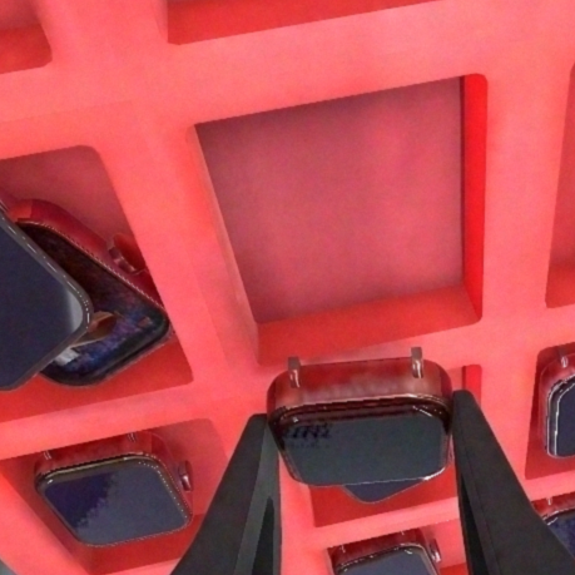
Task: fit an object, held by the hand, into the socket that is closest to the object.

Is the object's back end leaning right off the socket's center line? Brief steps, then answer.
Leading end at (362, 397)
10 mm back along its center line: (364, 441)
If it were straight, that would be at (371, 435)
The difference has a component of 7.7 px left
At about 4.91 px/mm, that's 7.7 / 4.91 = 1.6 mm
Its back end leans asin(1.6 / 10) = 9° that way, so its leading end points right
Answer: No
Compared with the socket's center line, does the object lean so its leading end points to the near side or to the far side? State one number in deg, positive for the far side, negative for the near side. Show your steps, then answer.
If it were straight, the object would be seen about 52° from end-on
It's seen about 64° from end-on
Its back end leans 64 - 52 = 12° to the far side, so its leading end points to the near side
Answer: -12
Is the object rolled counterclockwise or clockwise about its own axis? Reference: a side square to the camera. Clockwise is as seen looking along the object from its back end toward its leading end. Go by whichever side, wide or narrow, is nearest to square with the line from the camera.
Counterclockwise
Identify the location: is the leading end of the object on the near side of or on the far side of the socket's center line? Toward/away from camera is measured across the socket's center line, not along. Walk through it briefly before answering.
Leading end at (362, 397), socket at (357, 242)
Gap along the axis ≈ 23.7 mm
Pushed straight in, it lands at (343, 318)
Its miss has a component of 70.2 px to the far side
Scale that way ≈ 3.32 px/mm
Offset = 70.2 / 3.32 = 21.1 mm
Answer: Far side
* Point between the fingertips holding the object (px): (361, 417)
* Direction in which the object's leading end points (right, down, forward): [-0.08, -0.88, 0.46]
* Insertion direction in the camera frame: [-0.21, -0.75, 0.63]
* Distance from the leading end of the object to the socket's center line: 22.3 mm
